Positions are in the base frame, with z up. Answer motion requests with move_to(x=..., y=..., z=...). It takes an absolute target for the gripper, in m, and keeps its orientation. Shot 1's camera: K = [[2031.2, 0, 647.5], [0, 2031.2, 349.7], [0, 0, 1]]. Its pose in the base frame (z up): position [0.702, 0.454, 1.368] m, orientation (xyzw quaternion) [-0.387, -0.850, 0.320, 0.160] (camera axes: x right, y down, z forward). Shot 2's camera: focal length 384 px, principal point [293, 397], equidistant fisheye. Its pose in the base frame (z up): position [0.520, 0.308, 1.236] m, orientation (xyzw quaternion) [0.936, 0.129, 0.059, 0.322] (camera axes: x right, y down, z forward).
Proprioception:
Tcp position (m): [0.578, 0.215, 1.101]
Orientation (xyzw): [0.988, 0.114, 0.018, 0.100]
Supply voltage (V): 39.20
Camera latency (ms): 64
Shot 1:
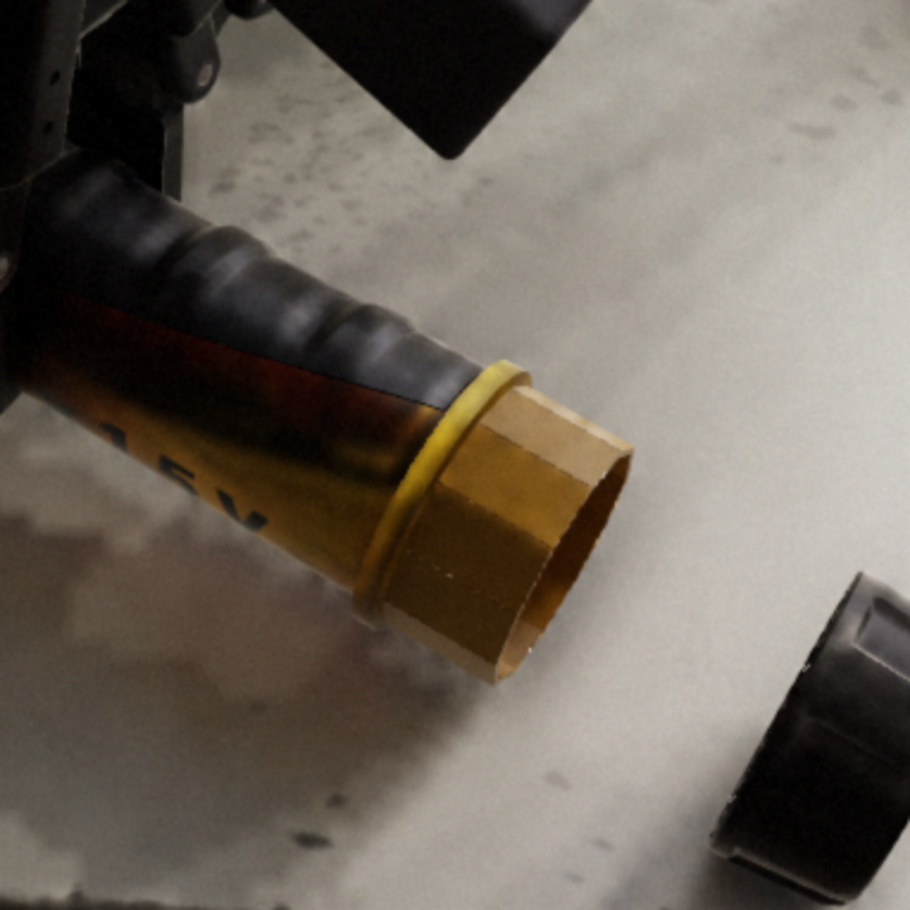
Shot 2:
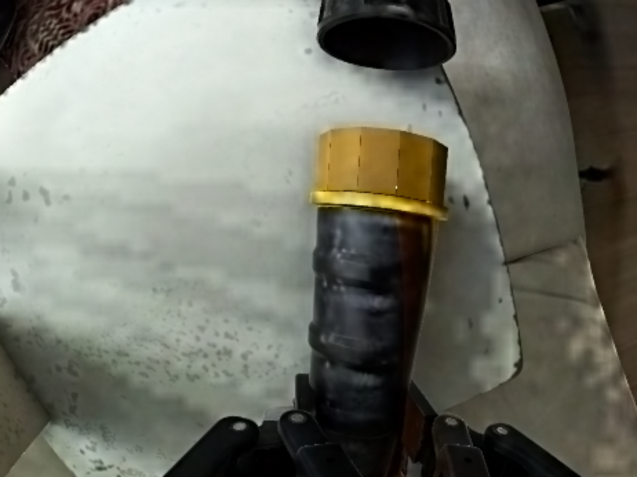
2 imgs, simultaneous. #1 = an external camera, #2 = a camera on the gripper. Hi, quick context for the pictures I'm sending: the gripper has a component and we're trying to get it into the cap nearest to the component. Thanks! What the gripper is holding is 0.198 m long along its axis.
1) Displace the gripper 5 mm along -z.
move_to(x=0.578, y=0.215, z=1.096)

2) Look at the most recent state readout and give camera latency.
64 ms
